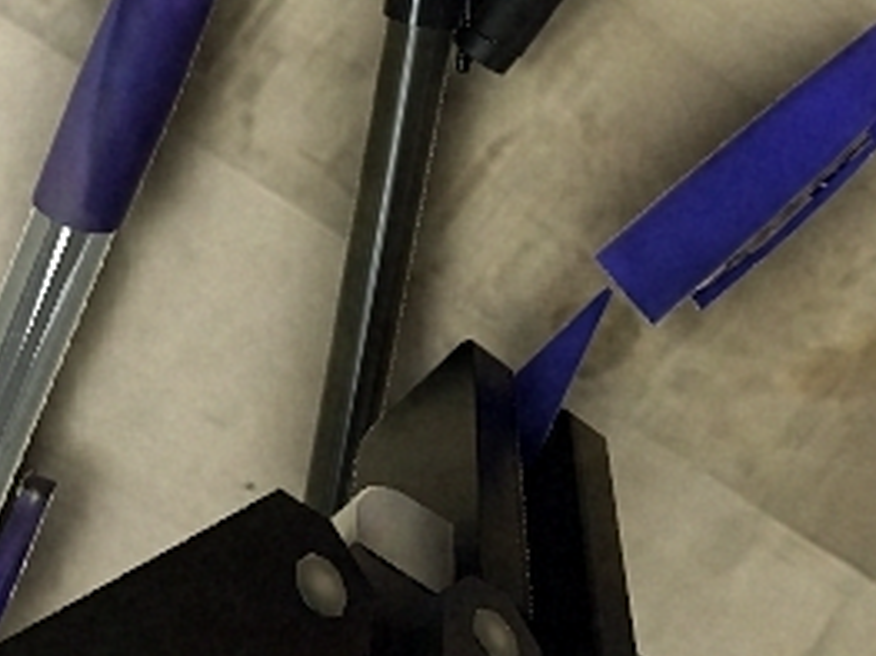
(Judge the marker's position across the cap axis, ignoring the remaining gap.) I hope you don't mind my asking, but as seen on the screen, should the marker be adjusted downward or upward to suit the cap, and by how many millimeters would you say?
Downward, 1.3 mm
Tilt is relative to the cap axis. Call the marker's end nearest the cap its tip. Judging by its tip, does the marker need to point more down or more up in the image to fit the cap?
down
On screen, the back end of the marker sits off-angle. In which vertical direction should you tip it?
Up
